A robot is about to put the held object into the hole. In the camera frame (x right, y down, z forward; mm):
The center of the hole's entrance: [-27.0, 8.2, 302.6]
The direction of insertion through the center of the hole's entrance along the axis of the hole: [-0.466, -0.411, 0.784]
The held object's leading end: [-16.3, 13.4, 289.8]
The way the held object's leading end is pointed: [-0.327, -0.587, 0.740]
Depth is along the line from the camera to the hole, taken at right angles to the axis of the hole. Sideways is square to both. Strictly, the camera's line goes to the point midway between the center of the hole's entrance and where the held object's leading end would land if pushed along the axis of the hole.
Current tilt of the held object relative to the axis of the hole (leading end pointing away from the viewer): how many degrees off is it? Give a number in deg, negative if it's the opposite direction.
-4

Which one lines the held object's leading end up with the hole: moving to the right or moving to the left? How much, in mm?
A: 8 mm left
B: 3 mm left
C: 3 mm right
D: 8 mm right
B

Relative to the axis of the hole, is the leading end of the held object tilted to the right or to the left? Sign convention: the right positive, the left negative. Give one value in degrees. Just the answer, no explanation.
13
